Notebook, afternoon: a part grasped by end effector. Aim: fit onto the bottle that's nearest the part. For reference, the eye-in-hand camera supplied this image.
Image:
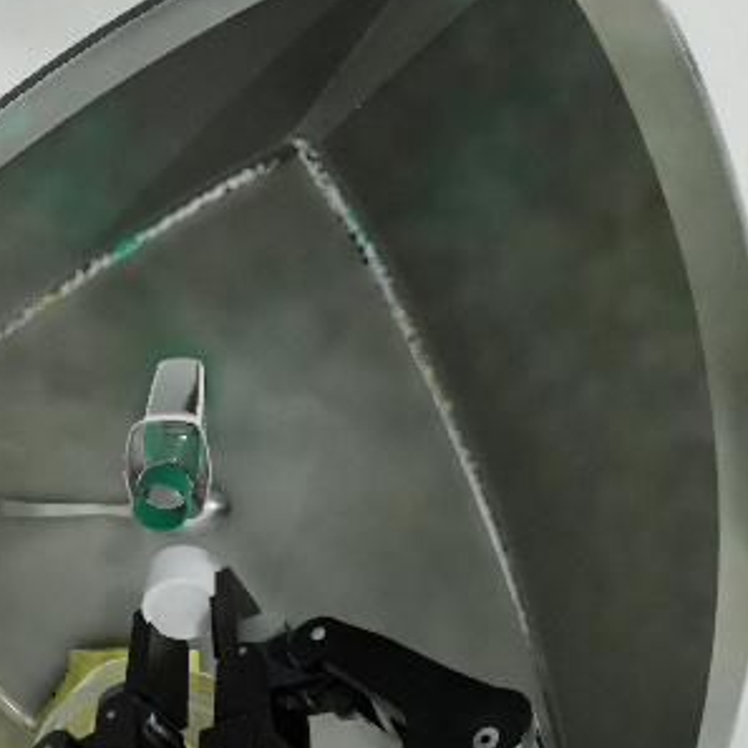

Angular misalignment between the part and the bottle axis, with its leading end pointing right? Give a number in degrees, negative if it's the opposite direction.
0
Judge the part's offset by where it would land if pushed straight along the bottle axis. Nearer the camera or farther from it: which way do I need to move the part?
Nearer the camera.
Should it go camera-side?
Yes.
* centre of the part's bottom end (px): [184, 575]
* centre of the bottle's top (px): [160, 508]
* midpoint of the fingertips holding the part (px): [196, 608]
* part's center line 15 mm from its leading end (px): [182, 605]
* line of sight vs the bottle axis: 31°
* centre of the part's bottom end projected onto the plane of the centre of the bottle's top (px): [189, 528]
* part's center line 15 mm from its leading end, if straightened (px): [181, 605]
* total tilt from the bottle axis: 1°
